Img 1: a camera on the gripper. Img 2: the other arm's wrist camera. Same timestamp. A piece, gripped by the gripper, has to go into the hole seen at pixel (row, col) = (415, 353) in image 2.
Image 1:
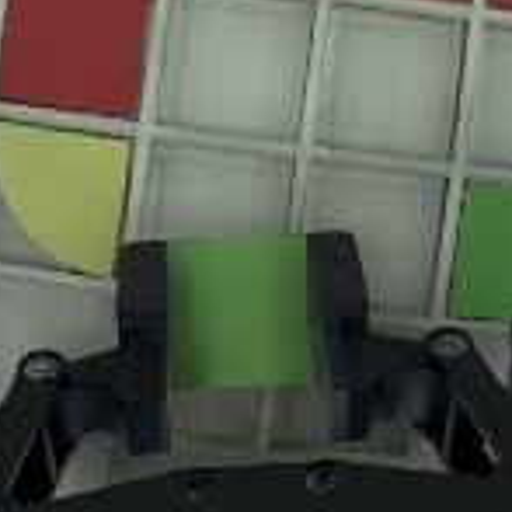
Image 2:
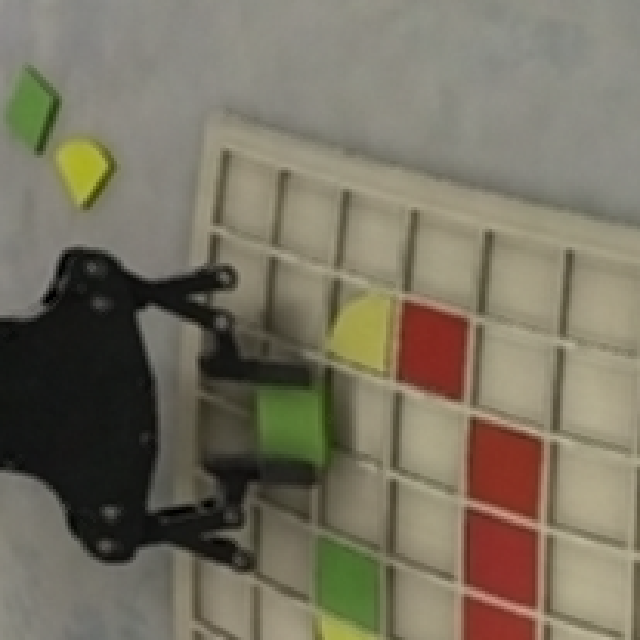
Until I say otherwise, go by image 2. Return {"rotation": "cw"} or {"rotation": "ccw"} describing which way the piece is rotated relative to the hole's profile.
{"rotation": "ccw"}
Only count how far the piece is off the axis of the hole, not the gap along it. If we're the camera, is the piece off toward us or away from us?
away from us
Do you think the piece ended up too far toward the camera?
No
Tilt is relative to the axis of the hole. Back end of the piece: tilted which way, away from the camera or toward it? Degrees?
Toward the camera, 6°
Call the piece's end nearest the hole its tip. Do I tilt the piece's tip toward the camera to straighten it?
Yes.
